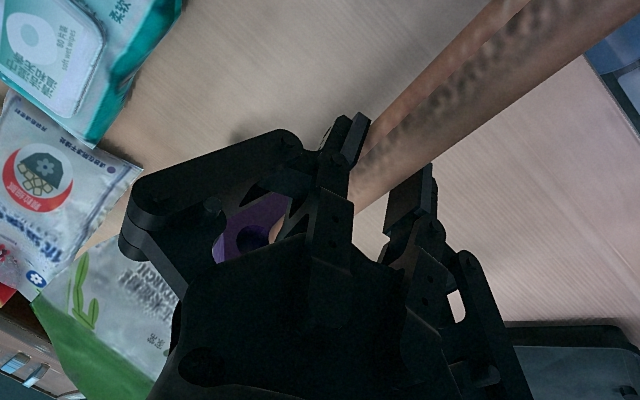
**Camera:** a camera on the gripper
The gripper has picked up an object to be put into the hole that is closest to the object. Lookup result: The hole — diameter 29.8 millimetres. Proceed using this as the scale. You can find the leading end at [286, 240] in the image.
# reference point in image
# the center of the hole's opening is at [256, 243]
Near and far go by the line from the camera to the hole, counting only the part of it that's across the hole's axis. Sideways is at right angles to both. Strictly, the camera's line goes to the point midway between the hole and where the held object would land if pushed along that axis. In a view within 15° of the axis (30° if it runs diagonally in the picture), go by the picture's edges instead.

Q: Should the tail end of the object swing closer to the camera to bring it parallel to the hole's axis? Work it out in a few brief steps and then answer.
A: Leading end at [286, 240]
50 mm back along its center line: [315, 215]
If it were straight, that would be at [317, 203]
The difference has a component of 9.5 px closer to the camera
At about 1.18 px/mm, that's 9.5 / 1.18 = 8.1 mm
Its tail end leans asin(8.1 / 50) = 9° that way, so its leading end points farther from the camera
So: no

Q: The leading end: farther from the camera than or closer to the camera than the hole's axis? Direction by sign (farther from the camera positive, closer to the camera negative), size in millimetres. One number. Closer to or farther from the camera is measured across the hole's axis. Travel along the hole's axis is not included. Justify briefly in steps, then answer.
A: Leading end at [286, 240], hole at [256, 243]
Gap along the axis ≈ 7.9 mm
Pushed straight in, it lands at [282, 245]
Its miss has a component of 14.2 px farther from the camera
Scale that way ≈ 1.15 px/mm
Offset = 14.2 / 1.15 = 12.3 mm
So: +12.3
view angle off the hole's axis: 33°
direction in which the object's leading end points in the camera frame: [-0.43, 0.39, 0.81]
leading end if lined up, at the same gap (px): [260, 238]
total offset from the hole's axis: 19.9 mm
